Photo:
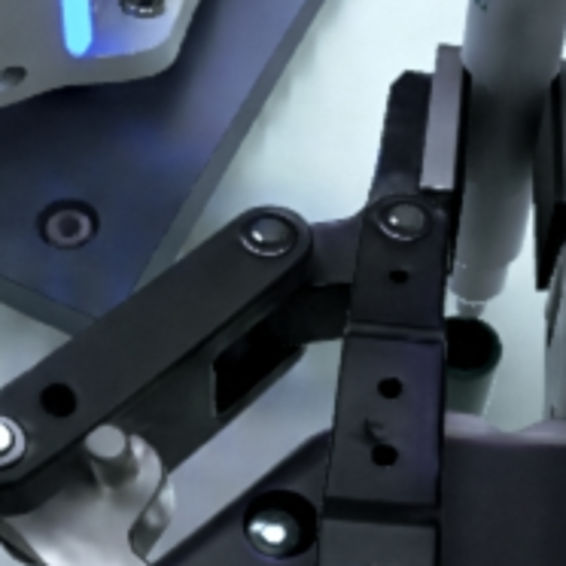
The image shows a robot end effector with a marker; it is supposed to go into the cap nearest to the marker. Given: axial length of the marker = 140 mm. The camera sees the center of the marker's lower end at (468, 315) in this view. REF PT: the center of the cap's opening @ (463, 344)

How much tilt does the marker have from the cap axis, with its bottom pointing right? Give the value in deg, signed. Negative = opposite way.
1
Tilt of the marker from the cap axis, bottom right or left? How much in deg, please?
Right, 1°
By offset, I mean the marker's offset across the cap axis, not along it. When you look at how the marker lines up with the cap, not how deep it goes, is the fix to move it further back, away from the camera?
No
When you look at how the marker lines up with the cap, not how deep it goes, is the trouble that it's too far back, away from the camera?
Yes
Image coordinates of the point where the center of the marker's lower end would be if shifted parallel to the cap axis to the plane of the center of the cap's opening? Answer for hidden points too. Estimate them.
(467, 323)
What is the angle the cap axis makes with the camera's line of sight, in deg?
32°
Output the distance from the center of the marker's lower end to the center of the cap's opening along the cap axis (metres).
0.0035 m
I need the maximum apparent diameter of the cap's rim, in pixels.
63 px
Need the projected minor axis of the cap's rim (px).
50 px
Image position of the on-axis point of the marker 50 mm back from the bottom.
(491, 174)
